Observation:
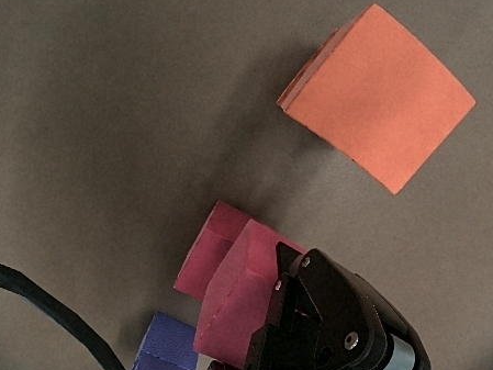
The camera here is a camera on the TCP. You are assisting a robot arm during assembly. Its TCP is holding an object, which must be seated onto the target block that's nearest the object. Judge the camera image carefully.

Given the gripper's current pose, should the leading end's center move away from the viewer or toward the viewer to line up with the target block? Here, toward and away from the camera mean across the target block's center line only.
Away

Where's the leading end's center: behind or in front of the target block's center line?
In front

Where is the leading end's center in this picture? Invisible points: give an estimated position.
(265, 273)

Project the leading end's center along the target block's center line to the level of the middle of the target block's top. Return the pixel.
(265, 261)

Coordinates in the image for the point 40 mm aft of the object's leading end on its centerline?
(264, 314)

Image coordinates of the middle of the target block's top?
(224, 278)

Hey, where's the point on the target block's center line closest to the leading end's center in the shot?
(221, 291)

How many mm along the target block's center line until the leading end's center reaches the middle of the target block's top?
15.9 mm

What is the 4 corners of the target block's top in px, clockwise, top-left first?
(205, 227), (280, 267), (240, 319), (172, 288)

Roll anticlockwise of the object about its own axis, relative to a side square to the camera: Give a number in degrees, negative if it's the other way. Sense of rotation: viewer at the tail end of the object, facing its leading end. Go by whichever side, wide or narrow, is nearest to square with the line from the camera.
-31
